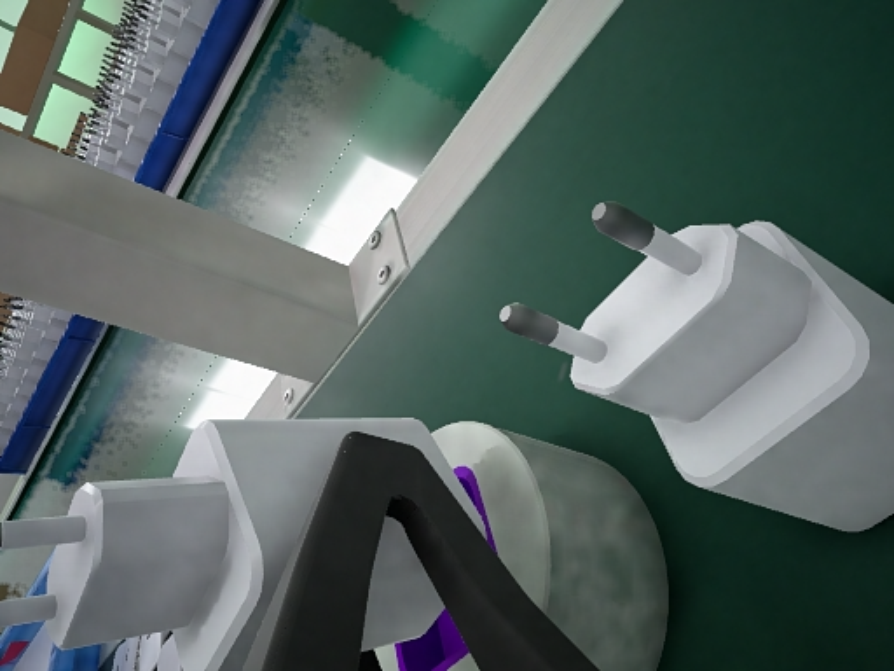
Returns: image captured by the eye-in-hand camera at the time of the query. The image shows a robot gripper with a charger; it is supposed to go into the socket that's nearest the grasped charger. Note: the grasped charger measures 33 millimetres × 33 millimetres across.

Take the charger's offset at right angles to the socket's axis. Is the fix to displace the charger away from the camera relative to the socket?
Yes

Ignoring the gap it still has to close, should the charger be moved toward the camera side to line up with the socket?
No

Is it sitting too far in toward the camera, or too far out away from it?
Too far in toward the camera

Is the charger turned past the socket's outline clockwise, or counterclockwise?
counterclockwise

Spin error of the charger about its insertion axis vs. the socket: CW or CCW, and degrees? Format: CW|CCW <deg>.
CCW 6.6

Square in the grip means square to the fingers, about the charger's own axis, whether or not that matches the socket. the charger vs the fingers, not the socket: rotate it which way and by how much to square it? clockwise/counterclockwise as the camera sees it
clockwise, 5.7°

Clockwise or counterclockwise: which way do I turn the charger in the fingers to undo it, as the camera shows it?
clockwise

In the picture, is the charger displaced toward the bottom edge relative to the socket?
No

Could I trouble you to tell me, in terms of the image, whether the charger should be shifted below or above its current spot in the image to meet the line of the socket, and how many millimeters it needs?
Below, 8.9 mm

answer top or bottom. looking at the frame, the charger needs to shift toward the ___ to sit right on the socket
bottom

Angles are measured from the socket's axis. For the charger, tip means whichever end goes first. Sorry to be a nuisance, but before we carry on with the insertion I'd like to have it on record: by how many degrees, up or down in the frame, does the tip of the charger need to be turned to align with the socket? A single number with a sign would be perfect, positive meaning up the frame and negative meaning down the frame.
-14.0°

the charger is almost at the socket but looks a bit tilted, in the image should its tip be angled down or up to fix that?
its tip should be angled down.

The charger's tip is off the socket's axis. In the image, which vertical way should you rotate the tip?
Down

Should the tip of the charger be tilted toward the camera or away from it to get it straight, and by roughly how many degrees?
Toward the camera, 4.7°

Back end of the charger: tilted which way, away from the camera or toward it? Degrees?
Toward the camera, 4.7°

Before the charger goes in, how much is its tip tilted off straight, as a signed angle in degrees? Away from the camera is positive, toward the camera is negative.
+4.7°
